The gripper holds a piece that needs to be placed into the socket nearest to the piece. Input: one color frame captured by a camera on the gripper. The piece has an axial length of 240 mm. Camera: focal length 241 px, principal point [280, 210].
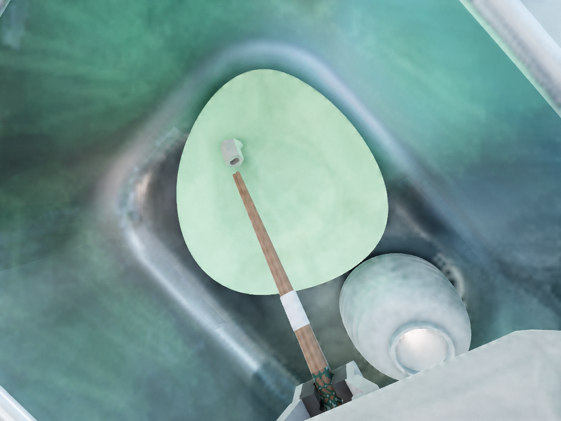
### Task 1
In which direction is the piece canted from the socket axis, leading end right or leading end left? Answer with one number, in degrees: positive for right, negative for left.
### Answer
-4
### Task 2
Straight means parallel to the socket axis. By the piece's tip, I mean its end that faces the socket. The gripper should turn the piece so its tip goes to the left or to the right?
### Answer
So the tip goes to the right.
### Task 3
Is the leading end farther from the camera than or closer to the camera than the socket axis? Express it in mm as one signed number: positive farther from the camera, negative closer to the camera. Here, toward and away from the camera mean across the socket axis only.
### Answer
-3
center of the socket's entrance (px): [234, 161]
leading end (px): [235, 173]
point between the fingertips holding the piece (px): [331, 383]
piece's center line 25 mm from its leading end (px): [244, 193]
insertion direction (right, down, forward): [-0.33, -0.81, 0.48]
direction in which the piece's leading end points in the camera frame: [-0.39, -0.79, 0.47]
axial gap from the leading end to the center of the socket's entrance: 18 mm
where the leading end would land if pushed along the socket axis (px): [231, 159]
